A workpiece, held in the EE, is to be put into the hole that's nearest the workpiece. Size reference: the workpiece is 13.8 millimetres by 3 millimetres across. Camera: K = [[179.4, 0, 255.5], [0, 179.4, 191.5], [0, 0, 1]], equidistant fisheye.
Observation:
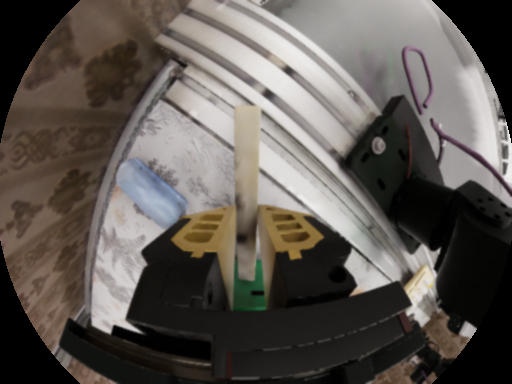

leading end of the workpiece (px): (246, 279)
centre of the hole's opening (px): (261, 293)
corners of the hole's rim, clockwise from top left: (252, 291), (270, 290), (271, 294), (252, 295)
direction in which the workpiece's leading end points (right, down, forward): [-0.03, 0.91, 0.42]
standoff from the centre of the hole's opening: 7.4 mm
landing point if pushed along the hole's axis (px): (246, 284)

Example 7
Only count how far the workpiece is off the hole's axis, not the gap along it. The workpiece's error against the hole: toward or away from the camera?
Away

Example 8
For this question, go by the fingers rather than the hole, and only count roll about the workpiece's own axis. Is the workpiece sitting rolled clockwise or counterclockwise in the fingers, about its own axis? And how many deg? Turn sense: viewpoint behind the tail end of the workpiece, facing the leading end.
10 deg clockwise

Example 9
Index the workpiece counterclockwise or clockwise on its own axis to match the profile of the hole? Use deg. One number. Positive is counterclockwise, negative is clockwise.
9

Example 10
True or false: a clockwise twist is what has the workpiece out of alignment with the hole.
True

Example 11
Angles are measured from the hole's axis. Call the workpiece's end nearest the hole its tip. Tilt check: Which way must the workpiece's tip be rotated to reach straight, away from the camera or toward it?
The tip must be rotated 8° toward the camera.

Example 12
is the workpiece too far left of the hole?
yes

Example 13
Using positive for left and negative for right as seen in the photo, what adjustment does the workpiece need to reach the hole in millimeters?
-13.2 mm
